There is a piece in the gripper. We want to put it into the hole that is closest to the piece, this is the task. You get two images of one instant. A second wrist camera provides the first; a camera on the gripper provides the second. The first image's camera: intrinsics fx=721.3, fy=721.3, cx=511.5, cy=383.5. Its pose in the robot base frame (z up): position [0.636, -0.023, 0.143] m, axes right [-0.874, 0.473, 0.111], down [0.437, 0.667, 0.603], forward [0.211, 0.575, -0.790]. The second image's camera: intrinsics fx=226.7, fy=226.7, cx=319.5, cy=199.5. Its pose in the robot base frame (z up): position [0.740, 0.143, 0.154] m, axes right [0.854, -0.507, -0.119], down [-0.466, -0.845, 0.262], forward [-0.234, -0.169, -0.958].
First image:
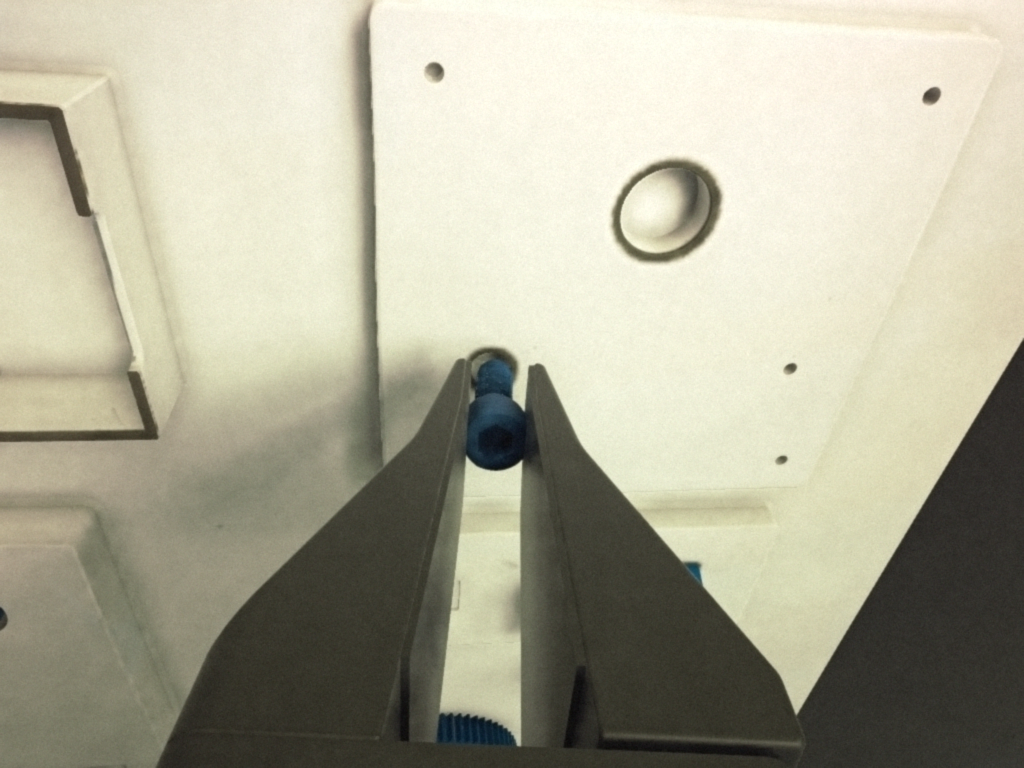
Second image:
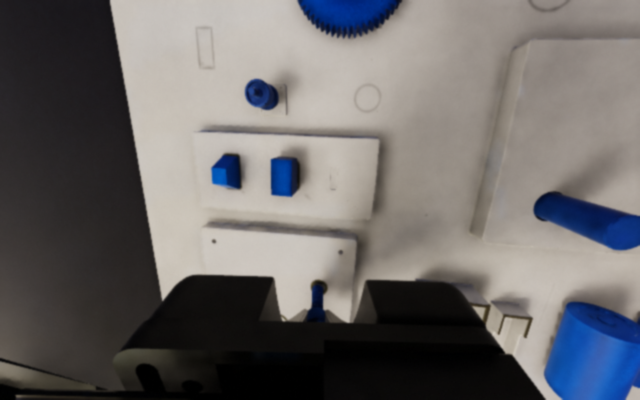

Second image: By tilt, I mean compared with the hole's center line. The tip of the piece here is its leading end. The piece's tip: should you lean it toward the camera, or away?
away
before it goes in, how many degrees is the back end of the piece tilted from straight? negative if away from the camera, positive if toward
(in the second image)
-9.0°
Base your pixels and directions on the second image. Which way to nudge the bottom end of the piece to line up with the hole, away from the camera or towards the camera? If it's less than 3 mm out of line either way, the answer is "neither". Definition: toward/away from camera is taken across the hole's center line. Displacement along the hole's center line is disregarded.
neither
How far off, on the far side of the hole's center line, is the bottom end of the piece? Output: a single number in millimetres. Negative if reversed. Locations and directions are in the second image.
-0.2
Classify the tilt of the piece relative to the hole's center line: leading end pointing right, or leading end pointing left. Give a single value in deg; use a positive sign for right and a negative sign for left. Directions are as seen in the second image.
-6.9
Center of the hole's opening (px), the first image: (490, 370)
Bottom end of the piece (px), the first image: (494, 376)
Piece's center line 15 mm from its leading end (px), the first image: (495, 409)
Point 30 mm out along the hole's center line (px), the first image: (505, 465)
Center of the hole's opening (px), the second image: (319, 287)
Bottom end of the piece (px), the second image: (317, 288)
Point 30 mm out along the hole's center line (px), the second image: (312, 319)
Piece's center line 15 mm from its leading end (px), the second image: (316, 306)
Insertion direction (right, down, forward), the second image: [0.12, -0.26, 0.96]
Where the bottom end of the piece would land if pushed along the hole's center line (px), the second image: (318, 287)
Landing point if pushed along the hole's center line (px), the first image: (494, 371)
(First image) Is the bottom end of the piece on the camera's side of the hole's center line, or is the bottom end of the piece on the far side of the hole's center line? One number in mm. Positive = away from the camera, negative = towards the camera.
0.4
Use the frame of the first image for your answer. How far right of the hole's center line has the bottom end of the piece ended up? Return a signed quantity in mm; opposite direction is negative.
0.7
